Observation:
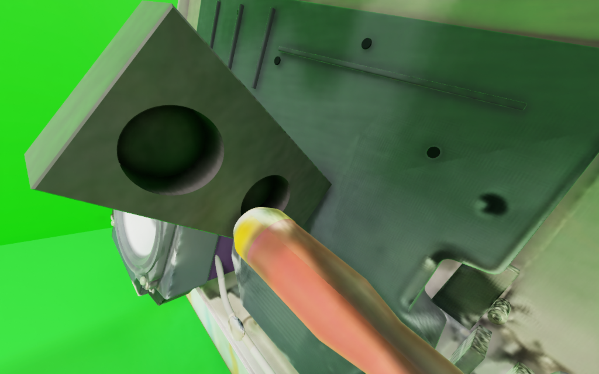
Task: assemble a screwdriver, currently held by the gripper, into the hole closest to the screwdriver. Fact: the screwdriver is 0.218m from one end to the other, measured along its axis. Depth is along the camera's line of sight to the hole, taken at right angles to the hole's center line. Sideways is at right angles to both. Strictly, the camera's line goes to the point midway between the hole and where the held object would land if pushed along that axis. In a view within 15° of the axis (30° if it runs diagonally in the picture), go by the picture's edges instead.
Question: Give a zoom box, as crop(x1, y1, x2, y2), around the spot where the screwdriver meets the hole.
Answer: crop(140, 54, 460, 374)
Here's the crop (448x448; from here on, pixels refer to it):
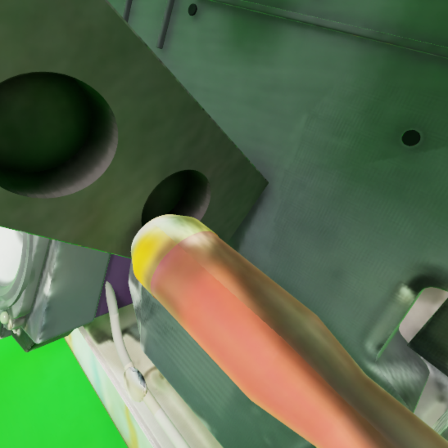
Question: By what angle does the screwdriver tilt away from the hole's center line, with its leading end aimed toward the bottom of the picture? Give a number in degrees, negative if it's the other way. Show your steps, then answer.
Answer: Leading end at (157, 237)
50 mm back along its center line: (265, 342)
If it were straight, that would be at (266, 338)
The difference has a component of 4.7 px toward the bottom of the picture
At about 3.79 px/mm, that's 4.7 / 3.79 = 1.2 mm
Its tail end leans asin(1.2 / 50) = 1° that way, so its leading end points toward the top of the picture
Answer: -1
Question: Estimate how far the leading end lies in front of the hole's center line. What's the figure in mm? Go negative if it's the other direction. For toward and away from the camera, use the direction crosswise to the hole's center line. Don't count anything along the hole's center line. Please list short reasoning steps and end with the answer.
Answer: Leading end at (157, 237), hole at (179, 207)
Gap along the axis ≈ 2.2 mm
Pushed straight in, it lands at (153, 234)
Its miss has a component of 1.3 px toward the viewer
Scale that way ≈ 1.68 px/mm
Offset = 1.3 / 1.68 = 0.8 mm
Answer: +0.8
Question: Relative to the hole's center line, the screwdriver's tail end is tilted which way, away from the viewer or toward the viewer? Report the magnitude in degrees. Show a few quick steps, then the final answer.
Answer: Leading end at (157, 237)
50 mm back along its center line: (265, 342)
If it were straight, that would be at (266, 338)
The difference has a component of 1.6 px away from the viewer
At about 0.88 px/mm, that's 1.6 / 0.88 = 1.8 mm
Its tail end leans asin(1.8 / 50) = 2° that way, so its leading end points toward the viewer
Answer: Away, 2°
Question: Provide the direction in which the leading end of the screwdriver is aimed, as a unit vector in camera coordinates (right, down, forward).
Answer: [-0.70, -0.50, 0.52]
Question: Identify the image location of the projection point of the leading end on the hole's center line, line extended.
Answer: (182, 210)
